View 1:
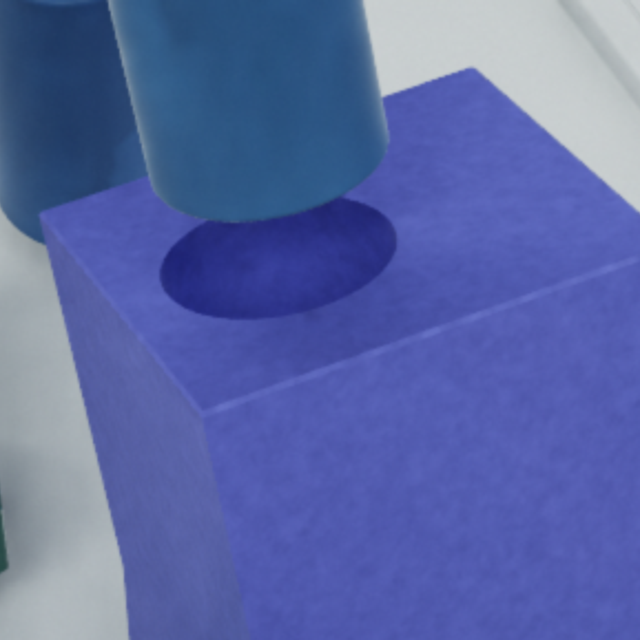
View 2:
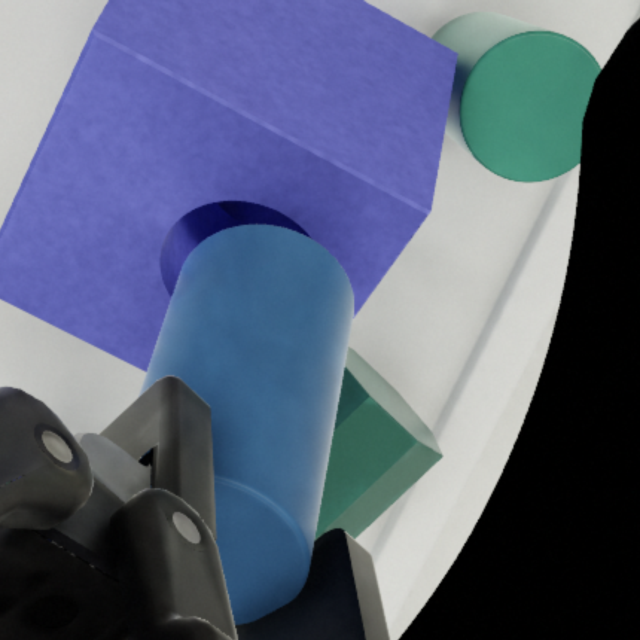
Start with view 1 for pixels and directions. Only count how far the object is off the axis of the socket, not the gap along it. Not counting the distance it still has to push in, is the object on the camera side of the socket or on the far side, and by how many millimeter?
On the camera side, 13.0 mm.
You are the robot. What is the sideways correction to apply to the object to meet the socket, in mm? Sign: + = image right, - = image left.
-1.3 mm
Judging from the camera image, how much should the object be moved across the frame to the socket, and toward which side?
1.3 mm toward the left
